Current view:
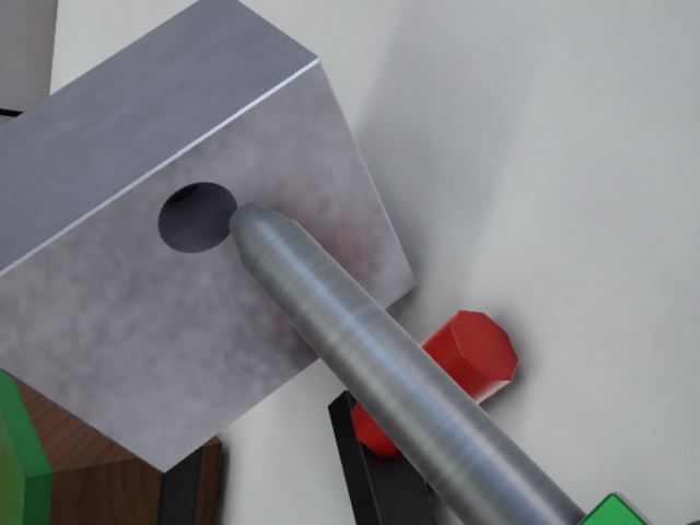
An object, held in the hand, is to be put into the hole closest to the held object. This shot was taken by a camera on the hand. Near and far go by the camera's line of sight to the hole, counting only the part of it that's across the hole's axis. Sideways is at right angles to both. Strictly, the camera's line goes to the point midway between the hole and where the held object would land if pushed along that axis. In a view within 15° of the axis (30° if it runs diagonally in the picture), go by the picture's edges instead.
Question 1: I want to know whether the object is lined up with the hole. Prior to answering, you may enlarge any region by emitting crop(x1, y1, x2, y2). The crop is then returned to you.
crop(50, 0, 470, 420)
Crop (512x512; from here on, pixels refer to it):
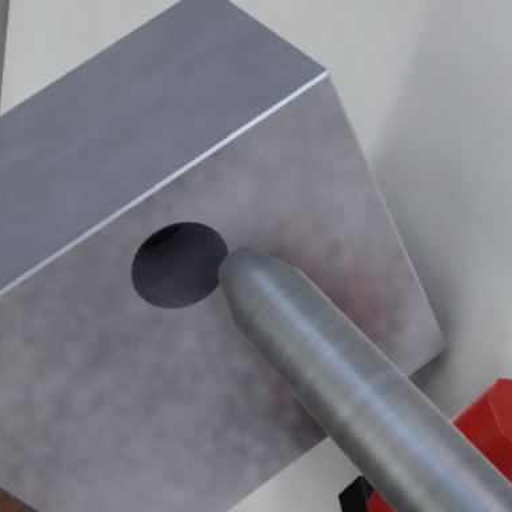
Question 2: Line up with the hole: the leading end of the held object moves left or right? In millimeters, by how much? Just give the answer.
Left, 4.7 mm
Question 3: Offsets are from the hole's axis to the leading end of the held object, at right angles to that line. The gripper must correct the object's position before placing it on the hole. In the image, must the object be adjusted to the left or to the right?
To the left
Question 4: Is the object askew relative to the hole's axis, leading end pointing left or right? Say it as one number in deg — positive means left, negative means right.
4
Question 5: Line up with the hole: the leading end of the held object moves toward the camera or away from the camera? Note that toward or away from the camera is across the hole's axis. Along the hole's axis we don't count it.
Away
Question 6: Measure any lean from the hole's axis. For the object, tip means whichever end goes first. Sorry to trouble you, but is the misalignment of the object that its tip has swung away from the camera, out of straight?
No
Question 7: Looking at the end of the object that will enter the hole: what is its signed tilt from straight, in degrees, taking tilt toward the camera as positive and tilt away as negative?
11°
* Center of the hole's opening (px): (181, 266)
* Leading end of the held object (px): (237, 264)
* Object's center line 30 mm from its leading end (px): (441, 486)
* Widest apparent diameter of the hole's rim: 101 px
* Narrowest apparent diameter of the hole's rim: 82 px
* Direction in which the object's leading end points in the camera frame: [-0.61, -0.61, 0.51]
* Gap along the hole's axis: 10.3 mm
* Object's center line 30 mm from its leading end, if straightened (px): (400, 476)
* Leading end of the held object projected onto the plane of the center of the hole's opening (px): (199, 216)
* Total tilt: 12°
